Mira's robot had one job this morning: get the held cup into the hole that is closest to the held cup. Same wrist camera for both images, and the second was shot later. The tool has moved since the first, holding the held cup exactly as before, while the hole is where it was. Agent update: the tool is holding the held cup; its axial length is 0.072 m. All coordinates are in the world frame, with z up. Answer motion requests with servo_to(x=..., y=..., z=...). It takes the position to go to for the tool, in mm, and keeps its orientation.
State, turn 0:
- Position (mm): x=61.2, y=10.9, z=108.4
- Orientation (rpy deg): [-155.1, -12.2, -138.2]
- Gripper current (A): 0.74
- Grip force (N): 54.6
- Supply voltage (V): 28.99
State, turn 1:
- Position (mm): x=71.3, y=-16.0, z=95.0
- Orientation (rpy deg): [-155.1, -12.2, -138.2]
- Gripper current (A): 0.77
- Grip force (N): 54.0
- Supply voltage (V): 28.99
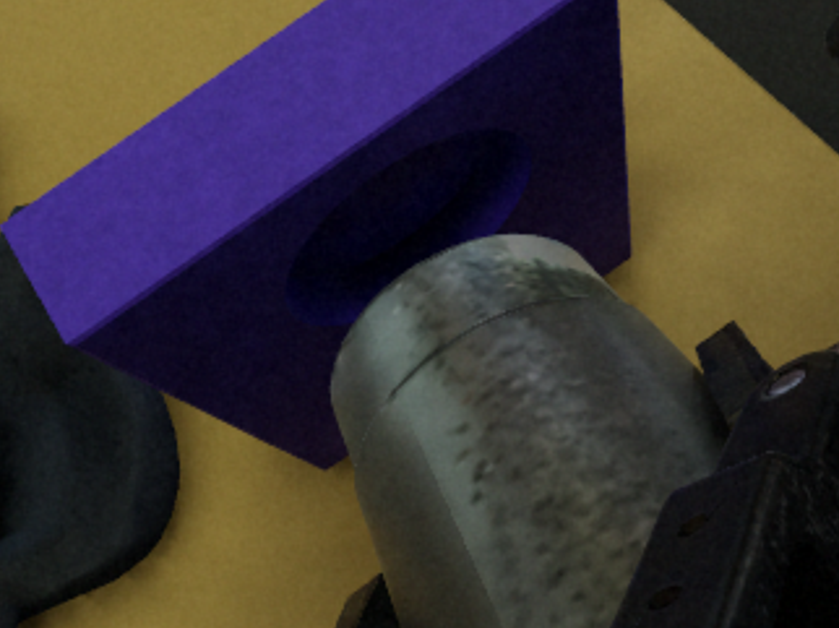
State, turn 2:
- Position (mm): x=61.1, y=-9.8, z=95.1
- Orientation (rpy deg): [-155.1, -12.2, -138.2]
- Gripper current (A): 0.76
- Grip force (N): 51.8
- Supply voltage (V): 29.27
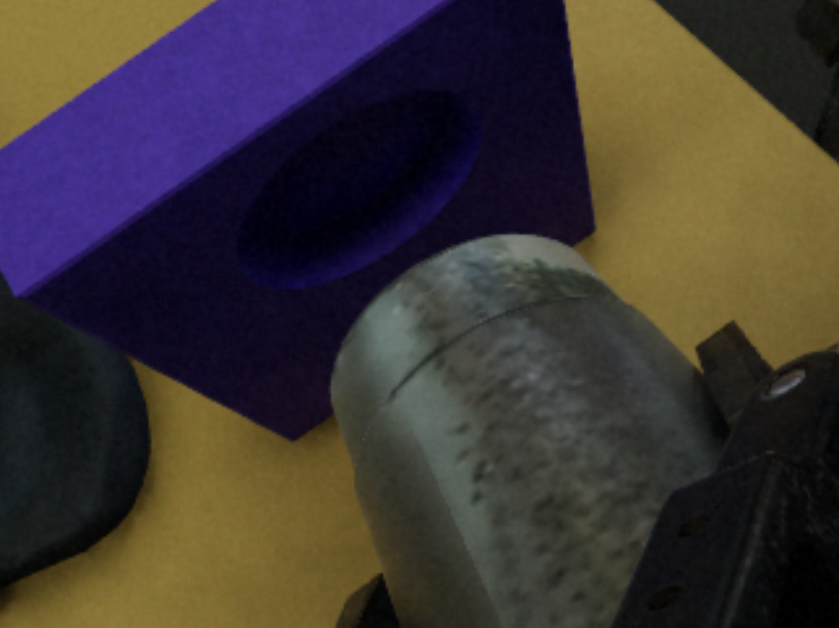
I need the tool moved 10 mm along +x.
servo_to(x=71.1, y=-9.8, z=95.1)
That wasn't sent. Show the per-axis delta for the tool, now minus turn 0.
x=-0.1, y=-20.7, z=-13.3
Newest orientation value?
[-155.1, -12.2, -138.2]
